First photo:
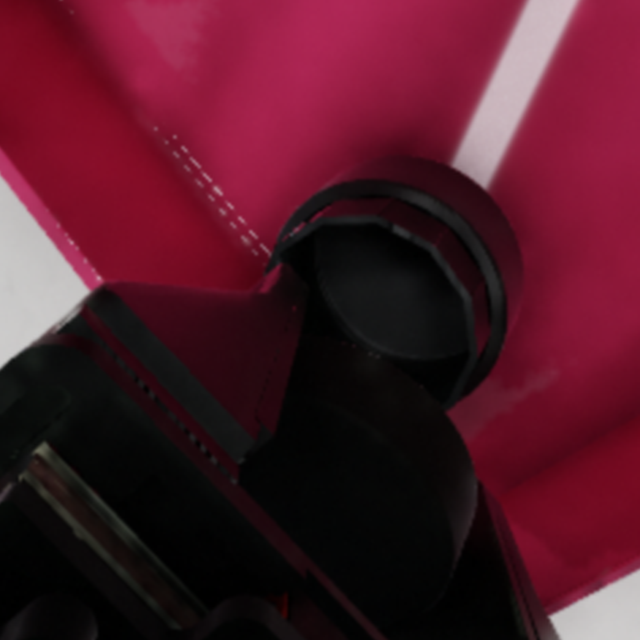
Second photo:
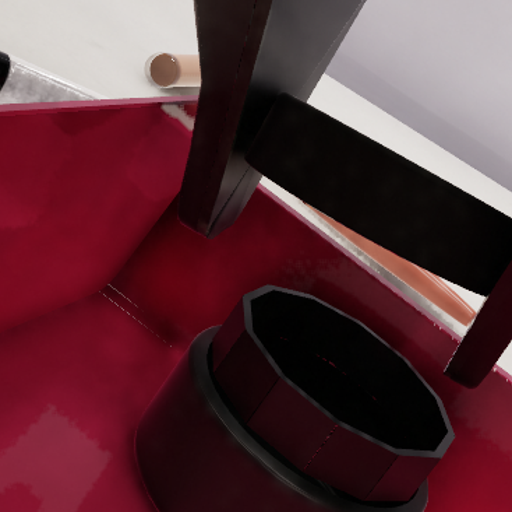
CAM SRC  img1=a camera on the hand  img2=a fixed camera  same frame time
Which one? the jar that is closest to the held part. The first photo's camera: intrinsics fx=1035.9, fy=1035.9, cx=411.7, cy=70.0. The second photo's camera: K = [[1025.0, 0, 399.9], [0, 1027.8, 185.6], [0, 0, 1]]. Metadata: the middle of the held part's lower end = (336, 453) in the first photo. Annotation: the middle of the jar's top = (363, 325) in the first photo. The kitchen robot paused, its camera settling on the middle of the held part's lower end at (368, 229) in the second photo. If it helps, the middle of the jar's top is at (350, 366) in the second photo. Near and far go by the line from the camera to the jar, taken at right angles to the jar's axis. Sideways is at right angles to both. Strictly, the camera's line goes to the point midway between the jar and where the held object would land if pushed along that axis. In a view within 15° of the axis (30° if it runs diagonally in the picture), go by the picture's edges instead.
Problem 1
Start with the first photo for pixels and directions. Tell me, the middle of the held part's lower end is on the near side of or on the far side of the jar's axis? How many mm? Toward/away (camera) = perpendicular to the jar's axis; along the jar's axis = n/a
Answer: 10.3 mm to the far side
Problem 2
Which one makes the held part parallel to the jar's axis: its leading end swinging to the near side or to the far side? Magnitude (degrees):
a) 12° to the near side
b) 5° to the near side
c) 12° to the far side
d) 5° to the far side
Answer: c
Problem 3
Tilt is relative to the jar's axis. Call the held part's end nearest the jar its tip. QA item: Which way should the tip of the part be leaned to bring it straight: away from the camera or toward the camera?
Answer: The tip should be leaned 12° away from the camera.
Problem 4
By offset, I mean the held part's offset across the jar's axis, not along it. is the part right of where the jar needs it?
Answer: yes
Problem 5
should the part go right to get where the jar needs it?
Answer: no
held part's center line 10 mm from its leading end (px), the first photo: (310, 500)
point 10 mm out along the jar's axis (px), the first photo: (342, 351)
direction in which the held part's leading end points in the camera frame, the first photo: [0.33, -0.40, 0.85]
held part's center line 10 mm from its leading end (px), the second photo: (398, 176)
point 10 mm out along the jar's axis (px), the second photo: (385, 319)
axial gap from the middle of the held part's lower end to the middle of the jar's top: 18.2 mm
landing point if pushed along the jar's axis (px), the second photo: (308, 313)
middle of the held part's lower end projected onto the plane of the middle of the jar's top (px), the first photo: (373, 397)
